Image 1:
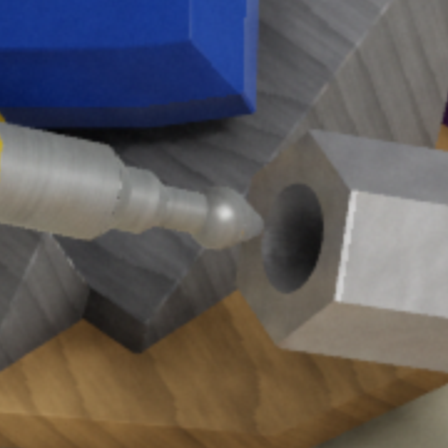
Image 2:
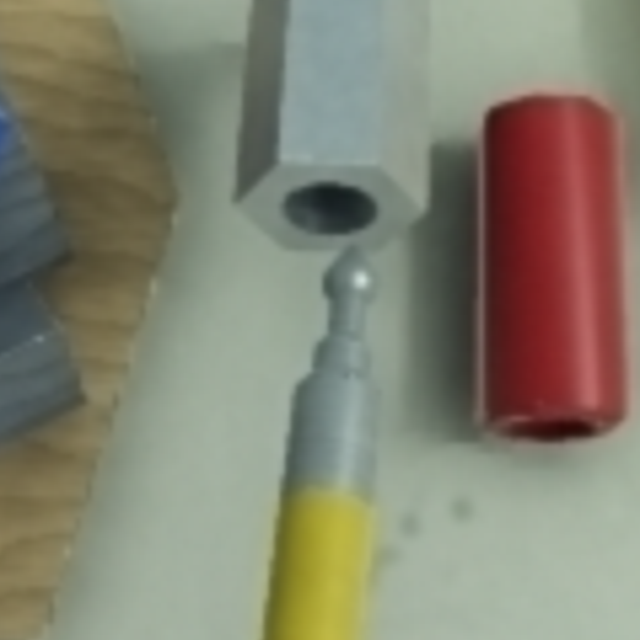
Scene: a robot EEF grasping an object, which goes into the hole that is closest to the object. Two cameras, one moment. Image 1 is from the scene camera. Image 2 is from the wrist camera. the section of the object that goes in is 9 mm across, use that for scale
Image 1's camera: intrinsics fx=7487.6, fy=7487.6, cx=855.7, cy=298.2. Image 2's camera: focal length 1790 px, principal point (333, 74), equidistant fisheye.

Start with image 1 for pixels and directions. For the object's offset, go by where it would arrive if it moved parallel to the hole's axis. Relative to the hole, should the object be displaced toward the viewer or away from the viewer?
Away from the viewer
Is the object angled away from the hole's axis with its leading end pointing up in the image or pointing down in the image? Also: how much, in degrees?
3° down
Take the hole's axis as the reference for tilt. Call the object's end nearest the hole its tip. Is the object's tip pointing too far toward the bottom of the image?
Yes
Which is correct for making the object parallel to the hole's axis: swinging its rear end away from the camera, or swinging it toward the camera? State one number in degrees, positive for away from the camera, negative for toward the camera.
-2
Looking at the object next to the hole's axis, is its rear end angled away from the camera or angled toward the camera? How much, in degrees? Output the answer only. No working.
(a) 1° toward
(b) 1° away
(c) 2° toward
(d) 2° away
d
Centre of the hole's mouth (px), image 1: (292, 238)
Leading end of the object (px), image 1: (259, 226)
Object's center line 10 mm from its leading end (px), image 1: (167, 207)
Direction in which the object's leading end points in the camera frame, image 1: [0.81, 0.17, 0.56]
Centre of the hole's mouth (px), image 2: (329, 209)
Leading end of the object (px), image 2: (355, 247)
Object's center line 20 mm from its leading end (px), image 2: (336, 416)
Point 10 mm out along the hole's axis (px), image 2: (325, 289)
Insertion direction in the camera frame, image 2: [0.04, -0.80, 0.60]
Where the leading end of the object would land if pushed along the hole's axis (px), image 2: (357, 198)
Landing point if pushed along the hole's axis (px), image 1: (314, 235)
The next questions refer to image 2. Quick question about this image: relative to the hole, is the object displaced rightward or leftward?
It's displaced rightward.
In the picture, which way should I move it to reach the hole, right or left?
left
